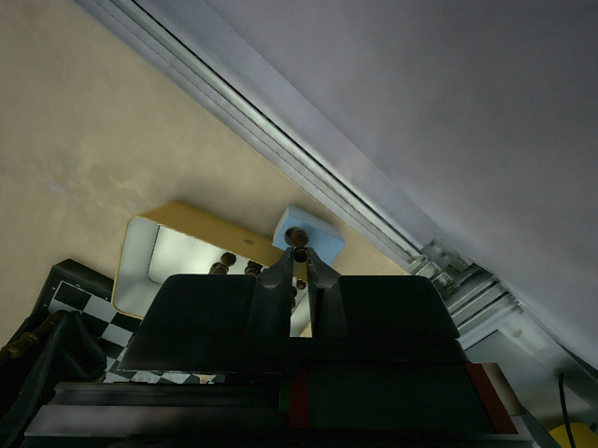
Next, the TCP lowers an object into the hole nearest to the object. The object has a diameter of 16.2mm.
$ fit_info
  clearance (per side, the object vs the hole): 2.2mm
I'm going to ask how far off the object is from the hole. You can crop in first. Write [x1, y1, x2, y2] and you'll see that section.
[250, 190, 350, 290]
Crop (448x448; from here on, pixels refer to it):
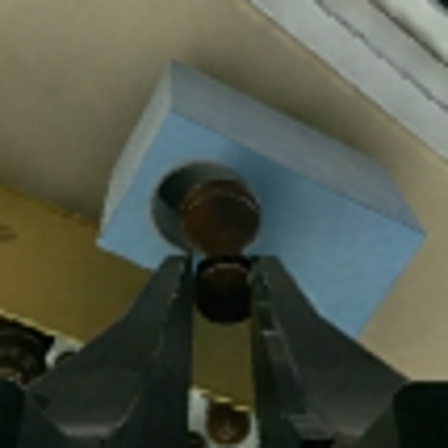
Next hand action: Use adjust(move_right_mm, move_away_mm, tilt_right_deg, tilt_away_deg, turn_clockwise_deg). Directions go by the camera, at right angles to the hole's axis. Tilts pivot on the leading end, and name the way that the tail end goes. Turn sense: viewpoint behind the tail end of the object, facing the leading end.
adjust(-4.1, 2.0, 1, -18, 0)
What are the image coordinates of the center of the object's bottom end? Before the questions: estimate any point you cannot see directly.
[220, 205]
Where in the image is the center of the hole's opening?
[200, 209]
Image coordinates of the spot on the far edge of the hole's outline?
[204, 253]
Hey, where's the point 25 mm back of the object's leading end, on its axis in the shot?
[227, 301]
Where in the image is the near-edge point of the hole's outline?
[197, 163]
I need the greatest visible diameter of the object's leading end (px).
77 px
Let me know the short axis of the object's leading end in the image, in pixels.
56 px
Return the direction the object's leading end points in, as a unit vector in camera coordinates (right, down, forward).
[-0.05, -0.63, 0.77]
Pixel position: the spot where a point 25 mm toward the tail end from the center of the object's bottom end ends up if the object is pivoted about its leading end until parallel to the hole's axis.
[226, 266]
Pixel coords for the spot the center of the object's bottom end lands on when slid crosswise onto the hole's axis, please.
[201, 216]
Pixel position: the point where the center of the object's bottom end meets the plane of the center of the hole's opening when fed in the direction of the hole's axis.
[219, 198]
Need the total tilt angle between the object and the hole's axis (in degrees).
18 degrees
